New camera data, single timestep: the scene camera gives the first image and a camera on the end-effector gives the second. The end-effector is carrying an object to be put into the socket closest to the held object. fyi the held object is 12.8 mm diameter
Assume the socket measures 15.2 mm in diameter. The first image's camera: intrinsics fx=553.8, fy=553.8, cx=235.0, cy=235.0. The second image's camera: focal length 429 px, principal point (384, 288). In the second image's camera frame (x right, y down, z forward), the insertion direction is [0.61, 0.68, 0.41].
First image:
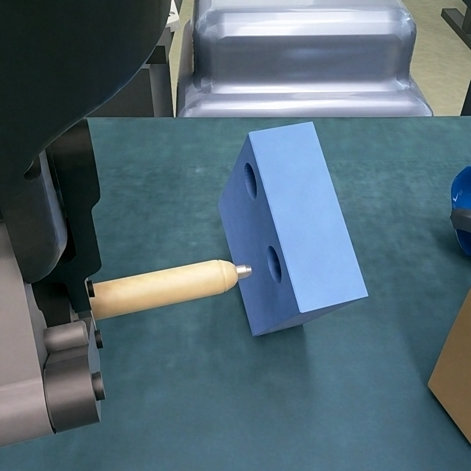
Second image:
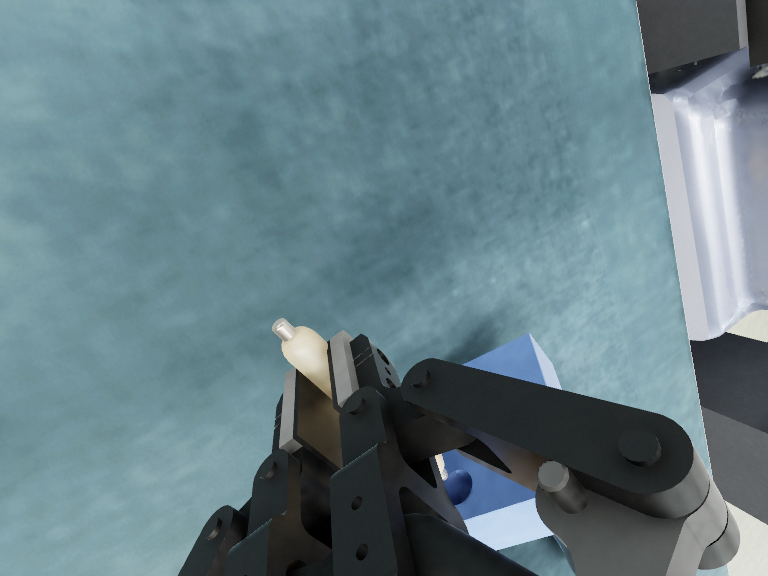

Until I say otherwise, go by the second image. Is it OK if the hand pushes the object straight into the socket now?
Yes. It's lined up and straight, so guide it straight in.
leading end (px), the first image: (251, 269)
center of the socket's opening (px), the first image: (274, 265)
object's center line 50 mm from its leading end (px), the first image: (118, 297)
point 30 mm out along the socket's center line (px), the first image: (198, 282)
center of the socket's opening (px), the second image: (456, 487)
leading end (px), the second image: (444, 476)
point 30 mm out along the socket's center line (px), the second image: (415, 449)
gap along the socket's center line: 0.94 cm
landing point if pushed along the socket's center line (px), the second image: (457, 488)
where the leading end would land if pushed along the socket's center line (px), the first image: (274, 264)
